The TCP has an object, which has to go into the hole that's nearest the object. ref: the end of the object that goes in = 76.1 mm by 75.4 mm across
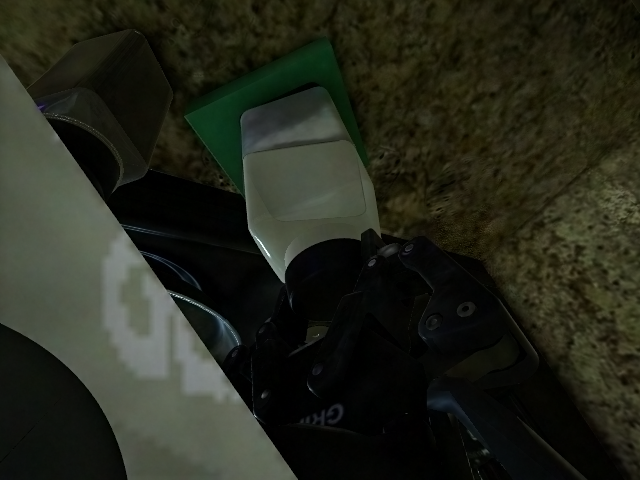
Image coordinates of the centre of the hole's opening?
[293, 137]
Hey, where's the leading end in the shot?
[293, 136]
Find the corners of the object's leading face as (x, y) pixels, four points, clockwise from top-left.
[237, 112], [324, 82], [341, 156], [268, 180]
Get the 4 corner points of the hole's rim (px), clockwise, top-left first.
[232, 117], [318, 77], [346, 153], [274, 184]
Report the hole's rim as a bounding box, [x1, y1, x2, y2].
[232, 77, 346, 184]
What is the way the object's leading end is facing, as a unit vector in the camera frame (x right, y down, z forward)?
[-0.20, -0.73, 0.65]
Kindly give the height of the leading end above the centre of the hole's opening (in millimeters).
7.2
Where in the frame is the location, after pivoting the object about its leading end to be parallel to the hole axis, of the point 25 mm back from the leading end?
[297, 151]
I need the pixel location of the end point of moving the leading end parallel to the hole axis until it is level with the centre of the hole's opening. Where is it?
[292, 132]
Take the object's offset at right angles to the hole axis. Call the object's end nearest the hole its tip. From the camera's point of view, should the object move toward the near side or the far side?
Toward the far side.
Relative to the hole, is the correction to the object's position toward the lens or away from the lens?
Away from the lens
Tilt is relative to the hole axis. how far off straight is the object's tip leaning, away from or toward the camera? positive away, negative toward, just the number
-3°
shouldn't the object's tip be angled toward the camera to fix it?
no
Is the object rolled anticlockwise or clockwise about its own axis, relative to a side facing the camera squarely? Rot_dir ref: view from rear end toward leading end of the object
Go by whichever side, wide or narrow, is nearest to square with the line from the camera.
Anticlockwise
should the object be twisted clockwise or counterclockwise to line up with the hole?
counterclockwise
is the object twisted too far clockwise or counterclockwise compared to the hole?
clockwise
